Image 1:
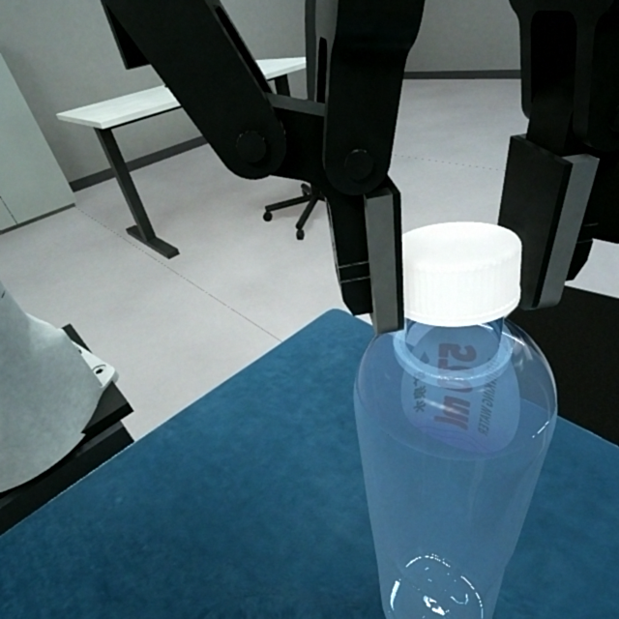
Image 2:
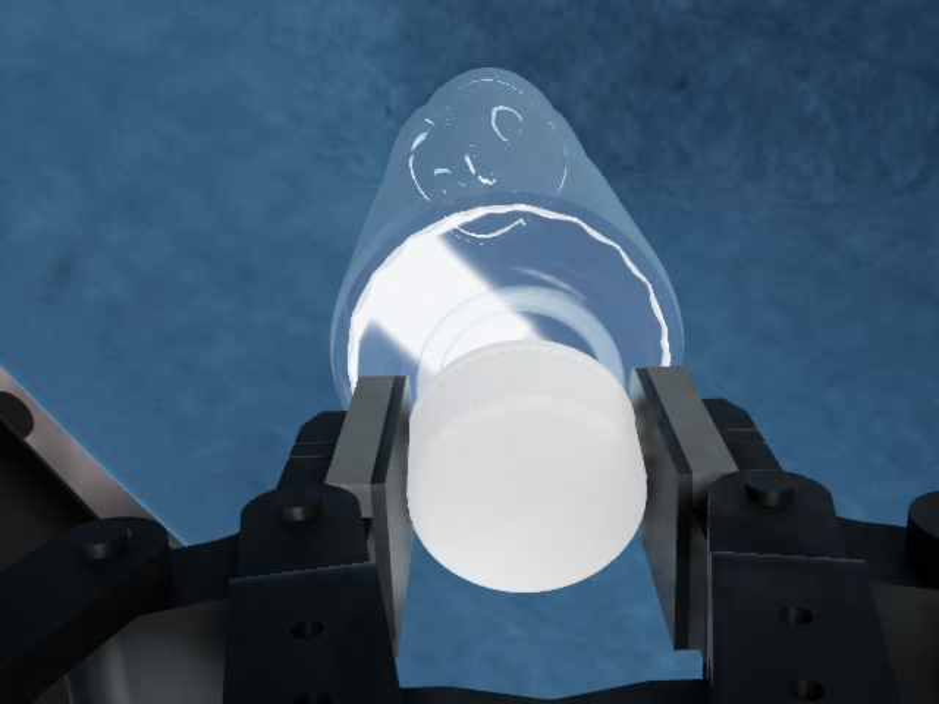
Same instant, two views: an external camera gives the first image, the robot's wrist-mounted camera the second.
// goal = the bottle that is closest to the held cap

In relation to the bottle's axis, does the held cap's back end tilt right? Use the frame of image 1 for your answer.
no

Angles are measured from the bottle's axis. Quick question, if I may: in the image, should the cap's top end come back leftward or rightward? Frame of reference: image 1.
It should come back 4° rightward.

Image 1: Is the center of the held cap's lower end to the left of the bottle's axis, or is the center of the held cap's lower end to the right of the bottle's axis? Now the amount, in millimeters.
left, 0.5 mm

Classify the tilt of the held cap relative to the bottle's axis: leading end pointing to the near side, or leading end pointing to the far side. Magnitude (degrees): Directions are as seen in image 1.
near side, 8°

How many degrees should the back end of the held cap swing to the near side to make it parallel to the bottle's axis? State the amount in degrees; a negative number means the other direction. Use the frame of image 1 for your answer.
8
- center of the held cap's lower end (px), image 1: (451, 294)
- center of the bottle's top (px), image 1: (450, 336)
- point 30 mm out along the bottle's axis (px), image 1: (457, 240)
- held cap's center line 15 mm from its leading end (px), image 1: (451, 240)
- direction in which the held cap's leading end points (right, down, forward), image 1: [0.17, 0.87, 0.46]
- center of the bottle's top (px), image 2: (520, 393)
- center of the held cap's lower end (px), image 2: (521, 439)
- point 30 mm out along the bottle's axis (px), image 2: (529, 480)
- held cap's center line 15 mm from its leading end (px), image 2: (527, 503)
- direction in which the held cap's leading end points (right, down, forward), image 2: [-0.01, -0.47, 0.88]
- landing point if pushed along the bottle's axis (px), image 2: (518, 405)
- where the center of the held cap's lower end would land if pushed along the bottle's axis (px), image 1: (449, 331)
